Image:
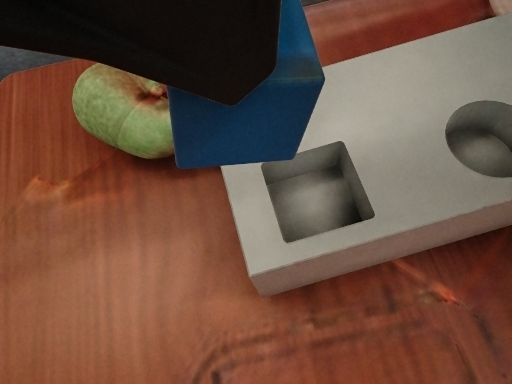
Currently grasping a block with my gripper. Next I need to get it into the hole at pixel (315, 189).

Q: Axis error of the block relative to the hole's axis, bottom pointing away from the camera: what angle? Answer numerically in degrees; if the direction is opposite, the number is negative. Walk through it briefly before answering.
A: Bottom at [229, 118]
10 mm back along its center line: [232, 93]
If it were straight, that would be at [222, 94]
The difference has a component of 0.5 px further from the camera
At about 3.15 px/mm, that's 0.5 / 3.15 = 0.2 mm
Its rear end leans asin(0.2 / 10) = 1° that way, so its bottom points nearer to the camera
=> -1
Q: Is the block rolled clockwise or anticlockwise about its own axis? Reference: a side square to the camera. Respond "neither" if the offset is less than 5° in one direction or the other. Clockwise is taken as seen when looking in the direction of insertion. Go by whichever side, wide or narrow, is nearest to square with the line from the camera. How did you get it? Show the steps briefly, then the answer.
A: Across its bottom, its midline runs from [172, 121] to [284, 114]
Square to the camera, that would run from [172, 111] to [285, 124]
So it's rolled about 12° anticlockwise
=> Anticlockwise
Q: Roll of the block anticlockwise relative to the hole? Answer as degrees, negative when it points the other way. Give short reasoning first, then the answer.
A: Across its bottom, its midline runs from [172, 121] to [284, 114]
Matched to the hole, that would run from [172, 126] to [282, 110]
So it's rolled about 5° clockwise
=> -5
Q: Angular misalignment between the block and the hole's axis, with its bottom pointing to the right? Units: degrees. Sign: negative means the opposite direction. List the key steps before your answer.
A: Bottom at [229, 118]
10 mm back along its center line: [232, 93]
If it were straight, that would be at [222, 94]
The difference has a component of 9.4 px to the right
At about 3.95 px/mm, that's 9.4 / 3.95 = 2.4 mm
Its rear end leans asin(2.4 / 10) = 14° that way, so its bottom points to the left
=> -14
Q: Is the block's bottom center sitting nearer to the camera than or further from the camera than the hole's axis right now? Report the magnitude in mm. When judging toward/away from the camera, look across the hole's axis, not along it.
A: 7.9 mm further
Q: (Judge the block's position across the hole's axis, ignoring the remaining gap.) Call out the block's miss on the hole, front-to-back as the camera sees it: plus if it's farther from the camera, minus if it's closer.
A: +7.9 mm
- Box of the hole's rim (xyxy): [259, 139, 376, 244]
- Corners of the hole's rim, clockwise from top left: [259, 164], [342, 139], [376, 217], [284, 244]
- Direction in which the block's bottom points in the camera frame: [-0.12, 0.45, 0.89]
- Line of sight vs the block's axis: 38°
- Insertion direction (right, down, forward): [0.12, 0.41, 0.90]
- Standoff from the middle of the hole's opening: 37.0 mm
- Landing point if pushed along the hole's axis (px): [247, 178]
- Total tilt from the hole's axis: 14°
